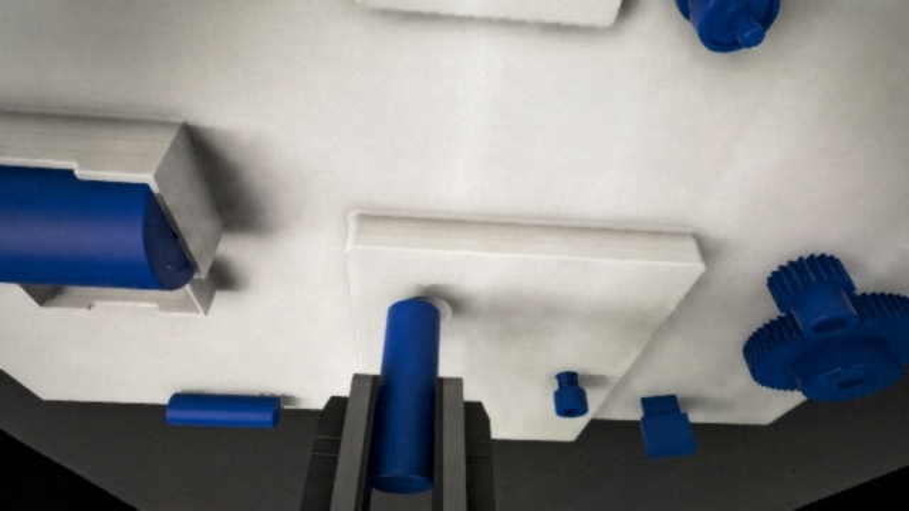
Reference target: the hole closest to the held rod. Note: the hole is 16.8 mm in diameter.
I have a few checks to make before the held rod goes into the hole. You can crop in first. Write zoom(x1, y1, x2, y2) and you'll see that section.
zoom(250, 160, 570, 480)
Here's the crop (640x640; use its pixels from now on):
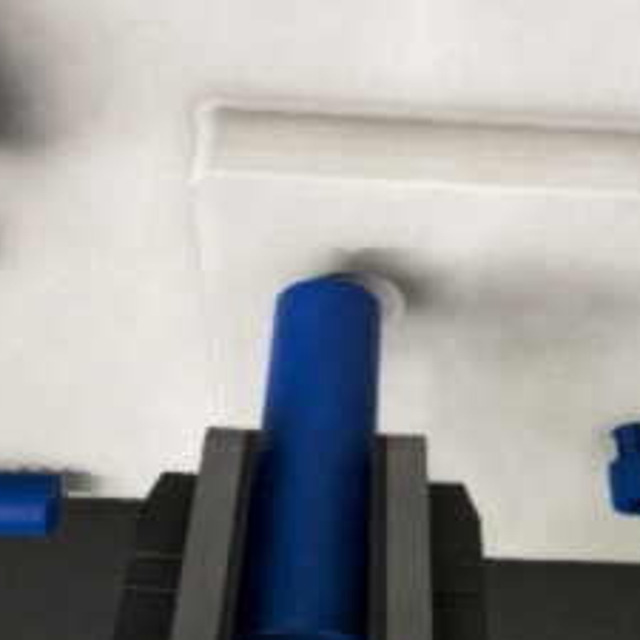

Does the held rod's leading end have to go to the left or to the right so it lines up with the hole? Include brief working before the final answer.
Leading end at [328, 306], hole at [351, 302]
Gap along the axis ≈ 7.6 mm
Pushed straight in, it lands at [331, 264]
Its miss has a component of 21.9 px to the left
Scale that way ≈ 6.26 px/mm
Offset = 21.9 / 6.26 = 3.5 mm
Final answer: right

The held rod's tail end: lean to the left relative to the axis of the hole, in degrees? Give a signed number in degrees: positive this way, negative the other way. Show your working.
Leading end at [328, 306]
30 mm back along its center line: [313, 497]
If it were straight, that would be at [316, 498]
The difference has a component of 2.9 px to the left
At about 7.56 px/mm, that's 2.9 / 7.56 = 0.4 mm
Its tail end leans asin(0.4 / 30) = 1° that way, so its leading end points to the right
Final answer: +1

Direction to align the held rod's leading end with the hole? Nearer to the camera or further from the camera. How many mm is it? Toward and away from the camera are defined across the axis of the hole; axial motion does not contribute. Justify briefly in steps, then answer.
Leading end at [328, 306], hole at [351, 302]
Gap along the axis ≈ 7.6 mm
Pushed straight in, it lands at [331, 264]
Its miss has a component of 36.2 px nearer to the camera
Scale that way ≈ 3.47 px/mm
Offset = 36.2 / 3.47 = 10.4 mm
Final answer: further, 10.4 mm

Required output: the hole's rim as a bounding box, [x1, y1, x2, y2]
[299, 272, 402, 328]

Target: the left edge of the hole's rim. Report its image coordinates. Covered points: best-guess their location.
[299, 299]

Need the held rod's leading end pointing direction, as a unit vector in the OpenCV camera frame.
[0.02, -0.78, 0.63]

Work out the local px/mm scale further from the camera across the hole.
3.3
